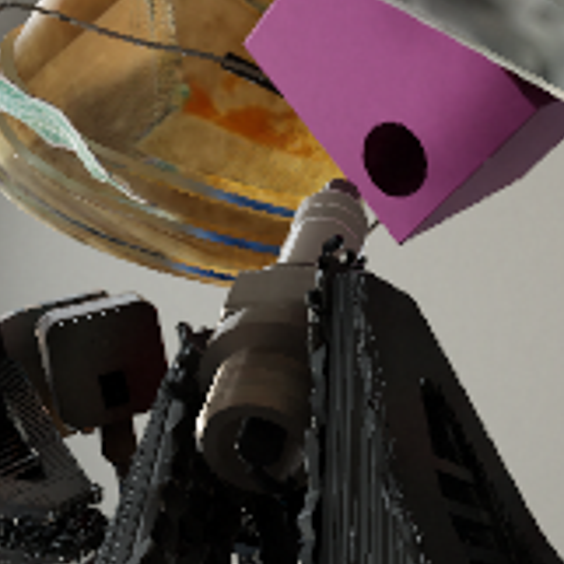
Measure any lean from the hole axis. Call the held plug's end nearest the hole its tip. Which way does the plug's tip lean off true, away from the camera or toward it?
Away
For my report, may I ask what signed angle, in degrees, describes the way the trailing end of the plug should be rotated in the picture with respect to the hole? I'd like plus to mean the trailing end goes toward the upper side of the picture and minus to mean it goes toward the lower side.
+21.6°
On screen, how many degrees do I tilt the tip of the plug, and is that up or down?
21.6°, down
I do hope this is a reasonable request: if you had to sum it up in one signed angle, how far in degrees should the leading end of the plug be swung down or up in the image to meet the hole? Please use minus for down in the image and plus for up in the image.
-21.6°
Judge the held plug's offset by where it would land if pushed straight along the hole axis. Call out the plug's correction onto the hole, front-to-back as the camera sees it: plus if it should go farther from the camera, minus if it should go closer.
-3.3 mm
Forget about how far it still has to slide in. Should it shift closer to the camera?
Yes
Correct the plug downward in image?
No
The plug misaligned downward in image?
Yes
